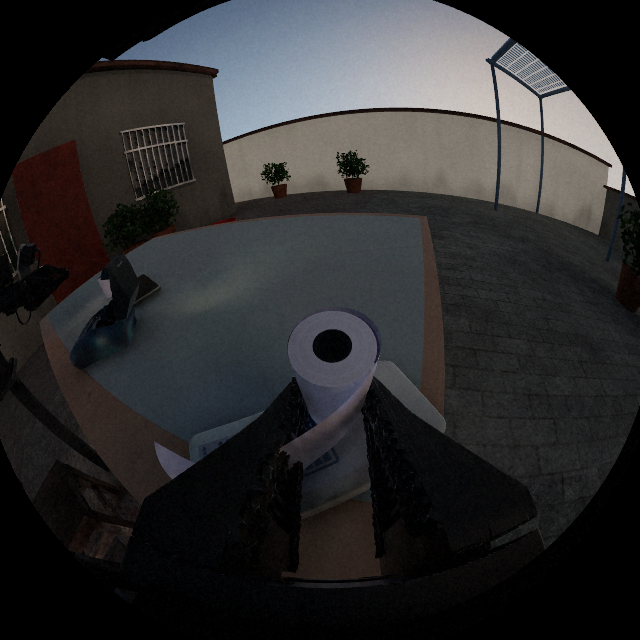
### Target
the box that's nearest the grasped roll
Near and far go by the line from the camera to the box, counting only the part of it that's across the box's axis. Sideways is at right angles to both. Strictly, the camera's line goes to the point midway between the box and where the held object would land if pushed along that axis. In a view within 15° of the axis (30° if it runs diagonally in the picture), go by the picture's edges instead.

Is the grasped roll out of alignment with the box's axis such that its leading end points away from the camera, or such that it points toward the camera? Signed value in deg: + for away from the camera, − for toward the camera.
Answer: 13.9
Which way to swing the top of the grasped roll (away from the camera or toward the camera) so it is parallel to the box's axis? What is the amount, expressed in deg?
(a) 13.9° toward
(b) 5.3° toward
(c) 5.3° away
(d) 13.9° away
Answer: d
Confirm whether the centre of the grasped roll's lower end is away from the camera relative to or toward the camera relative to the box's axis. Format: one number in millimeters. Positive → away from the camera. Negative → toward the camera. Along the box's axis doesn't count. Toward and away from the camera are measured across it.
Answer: -4
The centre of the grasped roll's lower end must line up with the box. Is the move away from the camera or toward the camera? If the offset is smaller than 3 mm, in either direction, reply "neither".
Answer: Away
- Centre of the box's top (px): [310, 443]
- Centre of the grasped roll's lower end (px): [302, 441]
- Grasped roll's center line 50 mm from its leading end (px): [278, 414]
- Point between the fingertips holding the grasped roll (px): [334, 386]
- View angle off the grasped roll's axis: 11.6°
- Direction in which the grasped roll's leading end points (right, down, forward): [0.06, 0.62, 0.78]
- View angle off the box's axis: 23.9°
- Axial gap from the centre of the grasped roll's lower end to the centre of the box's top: 14 mm
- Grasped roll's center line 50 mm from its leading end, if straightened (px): [274, 378]
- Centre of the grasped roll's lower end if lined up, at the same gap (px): [306, 432]
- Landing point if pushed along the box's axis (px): [307, 451]
